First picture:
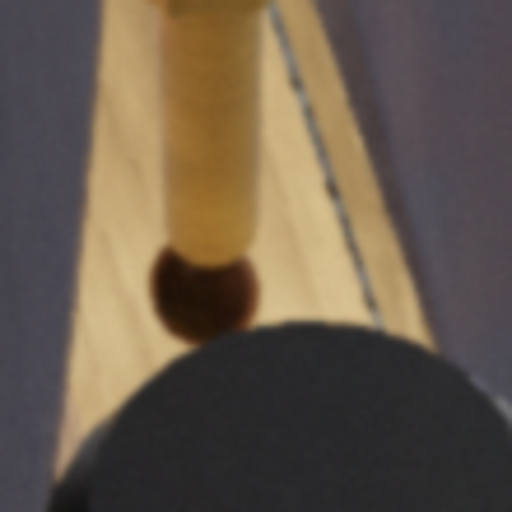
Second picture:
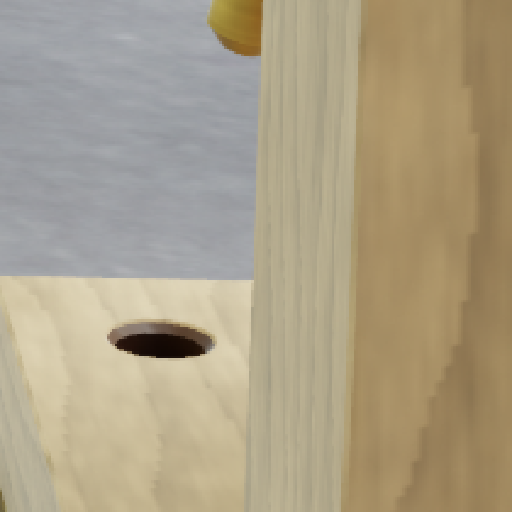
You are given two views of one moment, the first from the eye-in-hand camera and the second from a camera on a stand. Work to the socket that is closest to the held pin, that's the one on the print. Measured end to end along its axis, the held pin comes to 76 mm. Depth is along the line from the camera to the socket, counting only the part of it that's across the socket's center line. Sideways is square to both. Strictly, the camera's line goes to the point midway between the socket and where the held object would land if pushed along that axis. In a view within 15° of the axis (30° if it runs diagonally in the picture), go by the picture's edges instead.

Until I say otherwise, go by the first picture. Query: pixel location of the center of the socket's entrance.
(205, 288)
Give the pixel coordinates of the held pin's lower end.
(211, 227)
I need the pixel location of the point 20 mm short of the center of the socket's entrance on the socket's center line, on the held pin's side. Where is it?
(263, 192)
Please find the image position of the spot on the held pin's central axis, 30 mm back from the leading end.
(209, 18)
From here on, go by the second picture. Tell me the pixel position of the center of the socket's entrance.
(160, 338)
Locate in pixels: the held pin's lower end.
(242, 46)
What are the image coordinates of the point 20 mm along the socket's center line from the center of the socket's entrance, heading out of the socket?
(180, 75)
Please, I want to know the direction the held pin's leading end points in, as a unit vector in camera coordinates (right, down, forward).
[-0.25, 0.85, 0.45]
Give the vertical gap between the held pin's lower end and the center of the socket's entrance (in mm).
21.7 mm
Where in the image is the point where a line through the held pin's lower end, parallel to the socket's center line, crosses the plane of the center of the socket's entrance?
(219, 332)
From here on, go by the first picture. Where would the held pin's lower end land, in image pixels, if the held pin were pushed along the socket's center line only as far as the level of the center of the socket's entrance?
(151, 330)
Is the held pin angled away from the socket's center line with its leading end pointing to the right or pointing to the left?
right
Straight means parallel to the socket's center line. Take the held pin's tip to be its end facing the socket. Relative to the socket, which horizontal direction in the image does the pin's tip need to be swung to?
Left
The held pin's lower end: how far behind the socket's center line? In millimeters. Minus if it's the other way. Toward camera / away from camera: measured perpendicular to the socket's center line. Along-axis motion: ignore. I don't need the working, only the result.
-4.5
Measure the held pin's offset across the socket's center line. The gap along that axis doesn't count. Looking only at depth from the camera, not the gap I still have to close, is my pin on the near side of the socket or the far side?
It's on the near side.
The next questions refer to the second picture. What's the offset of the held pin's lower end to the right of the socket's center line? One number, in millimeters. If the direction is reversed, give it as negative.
4.2
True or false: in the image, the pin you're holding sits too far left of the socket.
False
